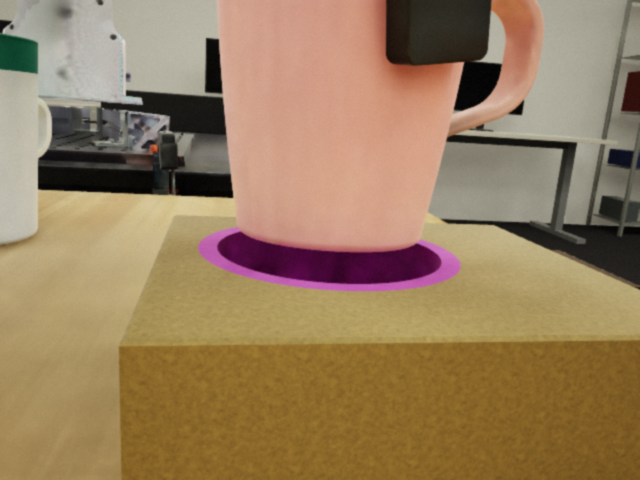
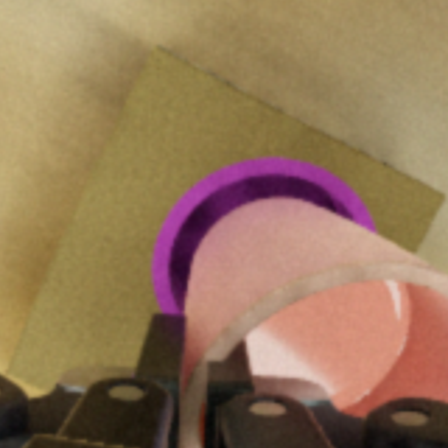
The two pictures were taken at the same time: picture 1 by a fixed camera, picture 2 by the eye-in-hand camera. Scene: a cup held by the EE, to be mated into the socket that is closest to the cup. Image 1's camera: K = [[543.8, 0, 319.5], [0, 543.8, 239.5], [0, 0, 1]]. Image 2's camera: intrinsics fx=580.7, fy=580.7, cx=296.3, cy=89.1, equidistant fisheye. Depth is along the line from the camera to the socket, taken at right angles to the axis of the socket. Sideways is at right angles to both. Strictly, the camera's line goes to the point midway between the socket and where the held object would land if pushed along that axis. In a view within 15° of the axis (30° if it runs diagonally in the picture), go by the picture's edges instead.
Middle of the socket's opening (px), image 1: x=329, y=249
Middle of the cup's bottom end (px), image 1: x=328, y=235
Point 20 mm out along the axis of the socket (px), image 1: x=334, y=173
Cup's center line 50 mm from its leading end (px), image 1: x=342, y=34
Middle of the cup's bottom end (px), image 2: x=273, y=274
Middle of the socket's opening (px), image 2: x=269, y=271
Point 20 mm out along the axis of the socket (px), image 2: x=282, y=299
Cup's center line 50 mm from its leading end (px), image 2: x=327, y=370
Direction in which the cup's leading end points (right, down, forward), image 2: [-0.26, -0.11, 0.96]
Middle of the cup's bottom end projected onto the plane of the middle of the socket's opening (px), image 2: x=270, y=269
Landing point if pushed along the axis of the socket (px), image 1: x=327, y=249
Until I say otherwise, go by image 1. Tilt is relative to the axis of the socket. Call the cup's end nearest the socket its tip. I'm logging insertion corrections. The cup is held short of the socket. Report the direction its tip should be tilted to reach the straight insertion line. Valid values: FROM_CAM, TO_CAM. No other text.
FROM_CAM
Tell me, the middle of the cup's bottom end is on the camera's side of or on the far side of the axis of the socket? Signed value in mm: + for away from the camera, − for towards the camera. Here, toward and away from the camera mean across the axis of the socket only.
0.1
